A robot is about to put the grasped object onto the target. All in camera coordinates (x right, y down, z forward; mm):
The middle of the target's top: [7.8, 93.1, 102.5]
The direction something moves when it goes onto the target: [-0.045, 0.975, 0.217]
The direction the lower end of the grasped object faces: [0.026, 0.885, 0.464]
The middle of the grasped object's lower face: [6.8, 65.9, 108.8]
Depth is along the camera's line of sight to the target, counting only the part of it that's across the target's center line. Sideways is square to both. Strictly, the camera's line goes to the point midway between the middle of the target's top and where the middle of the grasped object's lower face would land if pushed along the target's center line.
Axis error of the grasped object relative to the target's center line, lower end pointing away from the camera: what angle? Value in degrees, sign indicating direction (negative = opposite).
16

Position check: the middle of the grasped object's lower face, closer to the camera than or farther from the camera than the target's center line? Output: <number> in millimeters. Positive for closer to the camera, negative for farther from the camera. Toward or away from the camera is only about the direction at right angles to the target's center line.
-12

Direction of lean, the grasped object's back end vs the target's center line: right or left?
left

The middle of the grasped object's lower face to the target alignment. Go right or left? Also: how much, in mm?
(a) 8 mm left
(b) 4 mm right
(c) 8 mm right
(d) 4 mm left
b
